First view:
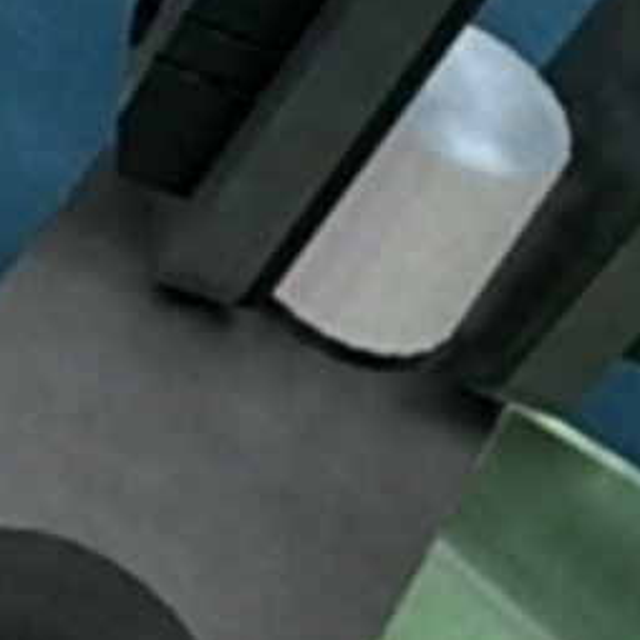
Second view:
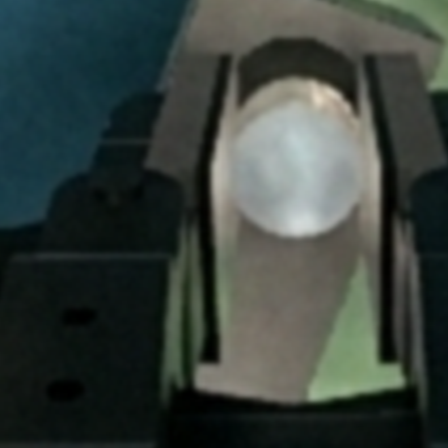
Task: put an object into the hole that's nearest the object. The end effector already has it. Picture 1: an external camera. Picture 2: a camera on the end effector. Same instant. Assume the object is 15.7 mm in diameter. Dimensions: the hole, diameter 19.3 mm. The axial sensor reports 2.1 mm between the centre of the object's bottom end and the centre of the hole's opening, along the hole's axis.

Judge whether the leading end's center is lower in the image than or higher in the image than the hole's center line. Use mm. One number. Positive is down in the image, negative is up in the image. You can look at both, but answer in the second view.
2.9

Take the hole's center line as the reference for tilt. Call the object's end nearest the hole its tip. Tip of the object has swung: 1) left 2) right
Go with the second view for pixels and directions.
2
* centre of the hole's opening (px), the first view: [331, 262]
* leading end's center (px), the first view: [348, 268]
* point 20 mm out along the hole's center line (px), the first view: [489, 51]
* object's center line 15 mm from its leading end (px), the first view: [455, 105]
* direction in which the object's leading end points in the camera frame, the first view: [-0.51, 0.70, 0.50]
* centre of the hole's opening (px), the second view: [294, 113]
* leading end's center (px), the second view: [295, 139]
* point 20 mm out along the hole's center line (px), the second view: [305, 150]
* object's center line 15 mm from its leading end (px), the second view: [296, 169]
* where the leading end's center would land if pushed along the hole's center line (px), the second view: [294, 135]
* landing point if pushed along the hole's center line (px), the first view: [332, 290]
